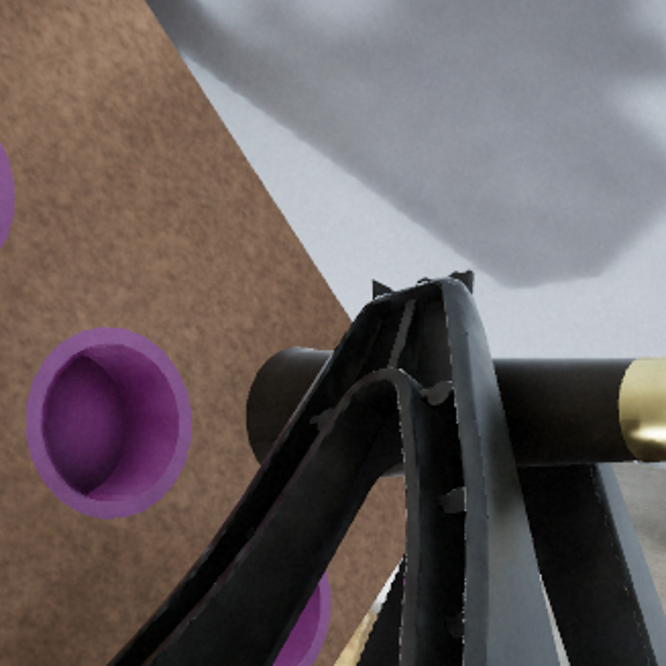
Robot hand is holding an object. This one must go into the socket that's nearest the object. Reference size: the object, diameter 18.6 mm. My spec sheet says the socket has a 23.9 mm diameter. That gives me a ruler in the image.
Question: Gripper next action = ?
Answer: Shift the object 4.5 mm nearer to the camera. Then guide it straight in.
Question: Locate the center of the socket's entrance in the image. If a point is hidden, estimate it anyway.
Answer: (113, 422)
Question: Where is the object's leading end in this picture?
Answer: (290, 417)
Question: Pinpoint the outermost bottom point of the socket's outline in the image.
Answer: (117, 502)
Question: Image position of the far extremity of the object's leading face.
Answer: (337, 415)
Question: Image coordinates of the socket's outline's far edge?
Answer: (179, 420)
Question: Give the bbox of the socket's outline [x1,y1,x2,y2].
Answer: [41, 343, 179, 502]
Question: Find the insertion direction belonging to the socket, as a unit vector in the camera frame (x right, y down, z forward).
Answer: [-0.74, 0.03, 0.67]
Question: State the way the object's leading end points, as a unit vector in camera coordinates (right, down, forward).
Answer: [-0.73, 0.02, 0.68]
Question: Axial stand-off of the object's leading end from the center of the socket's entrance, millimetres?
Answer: 35.0 mm
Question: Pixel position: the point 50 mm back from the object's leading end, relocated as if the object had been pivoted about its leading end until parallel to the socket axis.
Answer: (614, 404)
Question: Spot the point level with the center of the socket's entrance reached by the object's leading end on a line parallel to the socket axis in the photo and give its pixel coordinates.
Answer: (138, 424)
